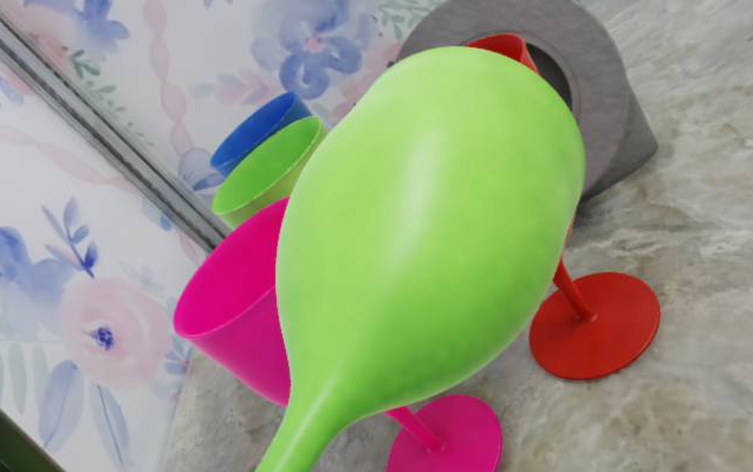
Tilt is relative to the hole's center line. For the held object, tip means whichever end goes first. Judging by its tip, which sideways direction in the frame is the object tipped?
Right
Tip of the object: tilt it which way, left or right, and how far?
6° to the left
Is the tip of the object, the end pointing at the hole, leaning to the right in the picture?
Yes
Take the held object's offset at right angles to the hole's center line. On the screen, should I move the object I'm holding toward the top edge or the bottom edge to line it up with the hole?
bottom
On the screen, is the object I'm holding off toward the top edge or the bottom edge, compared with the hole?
top
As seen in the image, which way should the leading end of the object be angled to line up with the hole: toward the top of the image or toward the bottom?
bottom
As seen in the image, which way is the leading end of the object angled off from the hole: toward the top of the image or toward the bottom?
top
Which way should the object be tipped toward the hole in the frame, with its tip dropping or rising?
dropping
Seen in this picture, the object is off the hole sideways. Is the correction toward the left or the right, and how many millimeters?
Toward the left, 1.9 mm
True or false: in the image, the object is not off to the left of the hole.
True
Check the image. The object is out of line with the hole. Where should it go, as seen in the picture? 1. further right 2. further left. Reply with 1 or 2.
2
